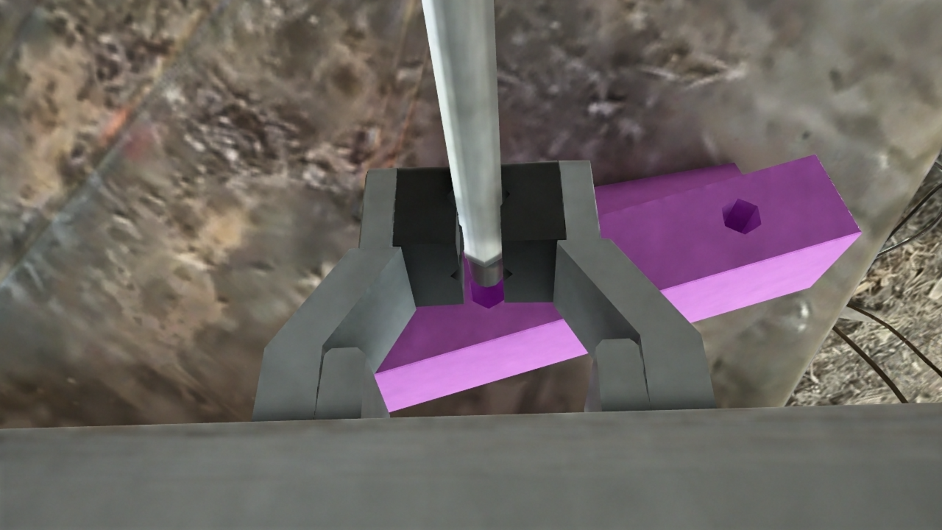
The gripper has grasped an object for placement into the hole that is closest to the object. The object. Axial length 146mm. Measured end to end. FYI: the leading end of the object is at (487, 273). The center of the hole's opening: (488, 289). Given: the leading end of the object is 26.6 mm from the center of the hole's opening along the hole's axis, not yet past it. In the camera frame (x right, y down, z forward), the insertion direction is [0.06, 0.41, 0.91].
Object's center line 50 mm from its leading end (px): (473, 136)
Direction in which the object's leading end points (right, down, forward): [0.06, 0.39, 0.92]
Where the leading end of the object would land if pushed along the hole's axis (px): (491, 318)
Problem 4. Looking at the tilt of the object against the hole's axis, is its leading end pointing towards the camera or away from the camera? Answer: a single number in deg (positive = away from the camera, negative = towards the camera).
1
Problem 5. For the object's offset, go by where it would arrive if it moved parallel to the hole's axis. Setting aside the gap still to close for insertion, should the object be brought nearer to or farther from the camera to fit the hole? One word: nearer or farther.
farther
